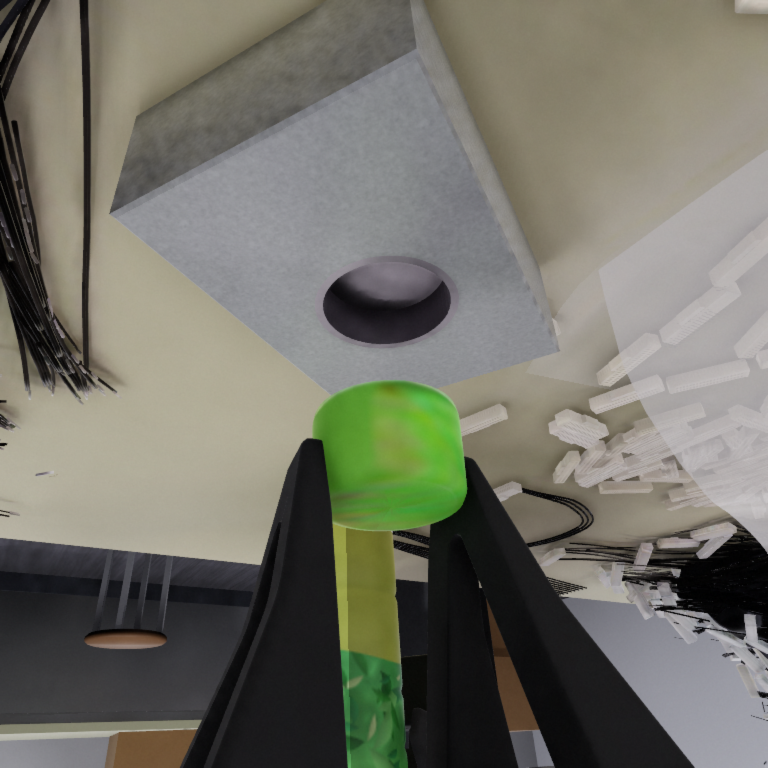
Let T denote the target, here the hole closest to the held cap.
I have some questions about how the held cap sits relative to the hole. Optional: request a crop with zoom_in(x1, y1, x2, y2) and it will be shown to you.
zoom_in(150, 140, 580, 570)
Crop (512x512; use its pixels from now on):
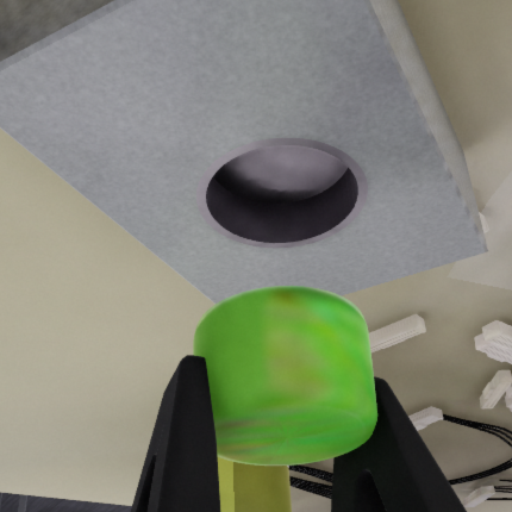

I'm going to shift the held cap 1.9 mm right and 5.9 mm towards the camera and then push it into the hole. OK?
No. That move goes the wrong way. Shift the held cap 1.9 mm right and 5.9 mm away from the camera. Then push it straight in.

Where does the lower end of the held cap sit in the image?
(280, 333)

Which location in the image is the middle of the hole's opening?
(282, 198)

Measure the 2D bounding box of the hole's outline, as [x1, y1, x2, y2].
[206, 145, 358, 242]

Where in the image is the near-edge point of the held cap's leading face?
(276, 284)

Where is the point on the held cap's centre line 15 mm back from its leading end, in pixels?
(285, 413)

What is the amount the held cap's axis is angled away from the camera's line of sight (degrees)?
60°

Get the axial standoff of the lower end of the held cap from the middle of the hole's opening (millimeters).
34.6 mm

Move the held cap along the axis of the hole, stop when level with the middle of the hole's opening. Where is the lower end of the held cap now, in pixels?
(271, 180)
